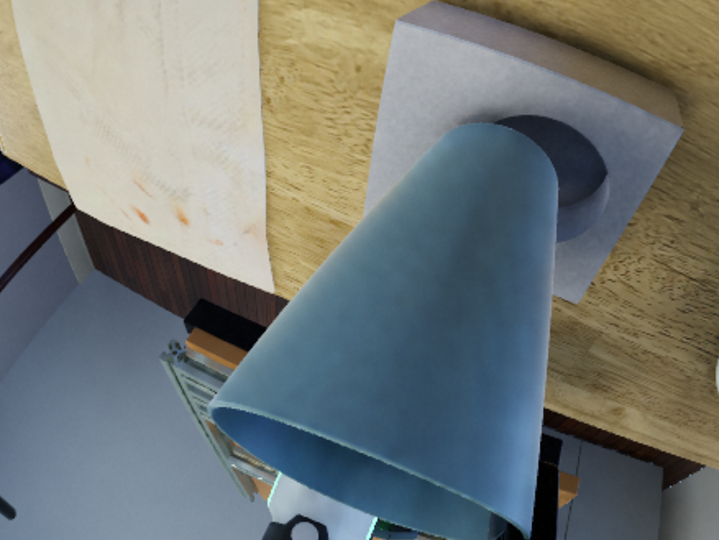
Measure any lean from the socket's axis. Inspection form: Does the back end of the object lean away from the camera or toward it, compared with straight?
The back end leans 7.5° away from the camera.

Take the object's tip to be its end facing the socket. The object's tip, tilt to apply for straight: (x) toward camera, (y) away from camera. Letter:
y

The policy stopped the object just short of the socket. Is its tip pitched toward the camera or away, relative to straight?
Its tip is pitched toward the camera.

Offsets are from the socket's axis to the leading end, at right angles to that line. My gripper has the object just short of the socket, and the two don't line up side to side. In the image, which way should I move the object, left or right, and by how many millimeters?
Right, 16.0 mm

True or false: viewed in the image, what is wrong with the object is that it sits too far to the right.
False

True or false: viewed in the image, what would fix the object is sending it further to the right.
True
